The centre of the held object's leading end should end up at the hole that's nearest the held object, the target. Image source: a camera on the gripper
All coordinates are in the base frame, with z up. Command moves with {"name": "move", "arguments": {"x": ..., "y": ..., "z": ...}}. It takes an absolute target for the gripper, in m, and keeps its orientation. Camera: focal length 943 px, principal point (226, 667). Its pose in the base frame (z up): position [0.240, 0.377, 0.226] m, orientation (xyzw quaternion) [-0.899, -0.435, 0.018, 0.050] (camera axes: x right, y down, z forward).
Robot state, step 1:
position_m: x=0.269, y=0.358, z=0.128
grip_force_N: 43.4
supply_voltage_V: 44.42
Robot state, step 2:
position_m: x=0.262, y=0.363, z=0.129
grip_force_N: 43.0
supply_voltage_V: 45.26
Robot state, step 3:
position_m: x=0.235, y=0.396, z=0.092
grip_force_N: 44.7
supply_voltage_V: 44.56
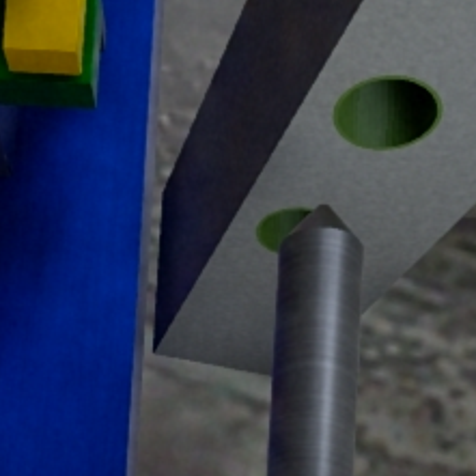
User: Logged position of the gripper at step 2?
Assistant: x=0.262, y=0.363, z=0.129

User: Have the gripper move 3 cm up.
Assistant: {"name": "move", "arguments": {"x": 0.235, "y": 0.396, "z": 0.122}}
